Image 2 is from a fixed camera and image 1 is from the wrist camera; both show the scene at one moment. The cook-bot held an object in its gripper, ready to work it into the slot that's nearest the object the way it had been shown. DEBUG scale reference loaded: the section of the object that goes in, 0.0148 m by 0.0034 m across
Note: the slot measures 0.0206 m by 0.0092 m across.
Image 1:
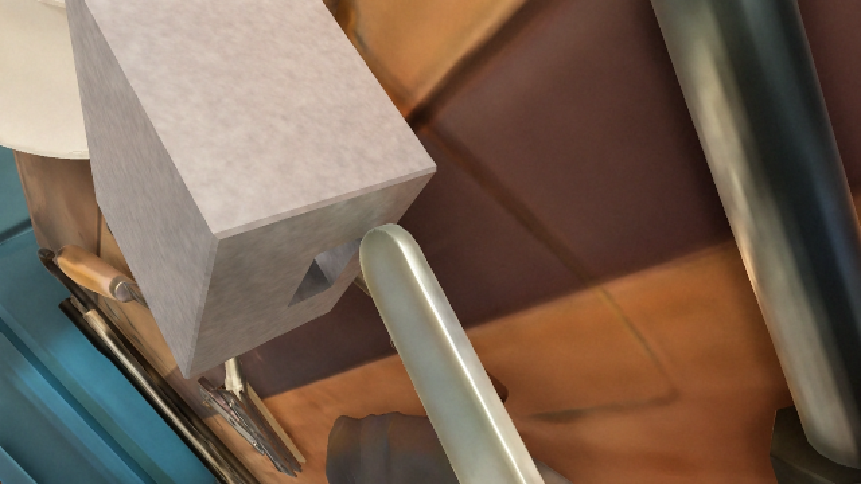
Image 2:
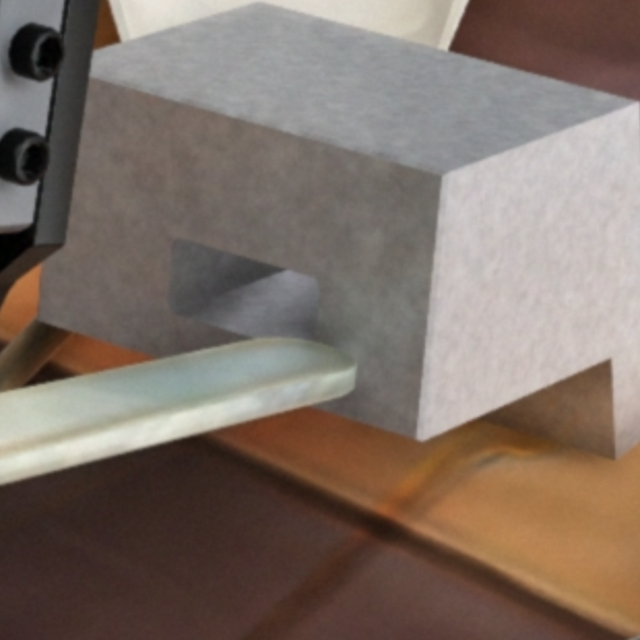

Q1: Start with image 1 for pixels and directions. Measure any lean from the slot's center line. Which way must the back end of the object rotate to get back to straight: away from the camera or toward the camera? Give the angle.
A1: Toward the camera, 2°
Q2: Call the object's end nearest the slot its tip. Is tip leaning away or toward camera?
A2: toward
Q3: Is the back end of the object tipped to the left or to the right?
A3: left
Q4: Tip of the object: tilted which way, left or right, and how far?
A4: 6° to the right
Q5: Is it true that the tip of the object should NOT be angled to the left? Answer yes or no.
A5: no
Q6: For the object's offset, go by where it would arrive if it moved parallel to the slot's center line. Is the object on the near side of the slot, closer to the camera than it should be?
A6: Yes
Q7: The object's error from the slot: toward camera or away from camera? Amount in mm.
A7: Toward camera, 9.4 mm.
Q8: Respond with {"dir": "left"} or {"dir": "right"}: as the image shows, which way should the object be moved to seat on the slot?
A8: {"dir": "left"}
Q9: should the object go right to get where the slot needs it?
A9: no
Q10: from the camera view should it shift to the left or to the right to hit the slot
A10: to the left
